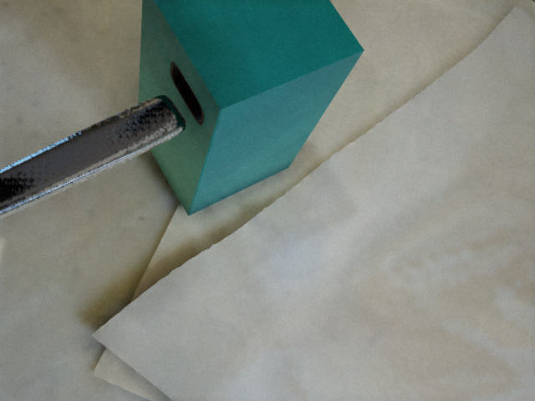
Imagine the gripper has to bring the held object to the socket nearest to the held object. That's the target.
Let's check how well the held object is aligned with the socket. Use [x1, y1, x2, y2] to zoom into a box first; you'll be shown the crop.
[30, 0, 260, 230]
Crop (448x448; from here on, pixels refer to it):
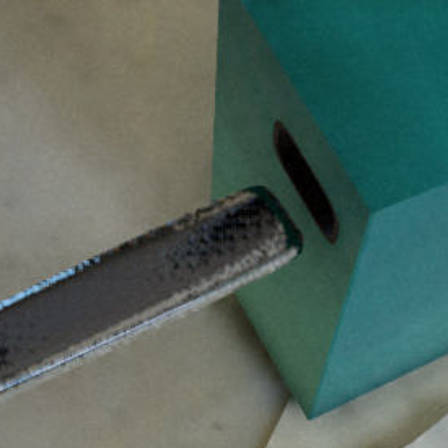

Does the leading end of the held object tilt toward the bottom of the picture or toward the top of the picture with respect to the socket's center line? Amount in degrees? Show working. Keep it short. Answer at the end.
Leading end at [288, 215]
30 mm back along its center line: [123, 293]
If it were straight, that would be at [116, 284]
The difference has a component of 10.6 px toward the bottom of the picture
At about 6.57 px/mm, that's 10.6 / 6.57 = 1.6 mm
Its back end leans asin(1.6 / 30) = 3° that way, so its leading end points toward the top of the picture
=> up, 3°

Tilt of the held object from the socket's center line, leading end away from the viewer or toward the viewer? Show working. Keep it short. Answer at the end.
Leading end at [288, 215]
30 mm back along its center line: [123, 293]
If it were straight, that would be at [116, 284]
The difference has a component of 1.6 px toward the viewer
At about 0.96 px/mm, that's 1.6 / 0.96 = 1.7 mm
Its back end leans asin(1.7 / 30) = 3° that way, so its leading end points away from the viewer
=> away

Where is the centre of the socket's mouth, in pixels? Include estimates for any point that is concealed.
[305, 182]

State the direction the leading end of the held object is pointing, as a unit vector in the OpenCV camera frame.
[0.79, -0.47, 0.41]

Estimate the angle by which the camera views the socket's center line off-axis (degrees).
71°

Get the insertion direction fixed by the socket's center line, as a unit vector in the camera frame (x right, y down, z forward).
[0.83, -0.42, 0.37]

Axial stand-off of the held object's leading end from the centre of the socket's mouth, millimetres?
4.9 mm

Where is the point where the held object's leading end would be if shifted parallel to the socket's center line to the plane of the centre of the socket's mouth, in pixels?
[314, 205]

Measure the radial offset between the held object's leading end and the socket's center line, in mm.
4.0 mm

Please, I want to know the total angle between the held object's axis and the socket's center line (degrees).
4°
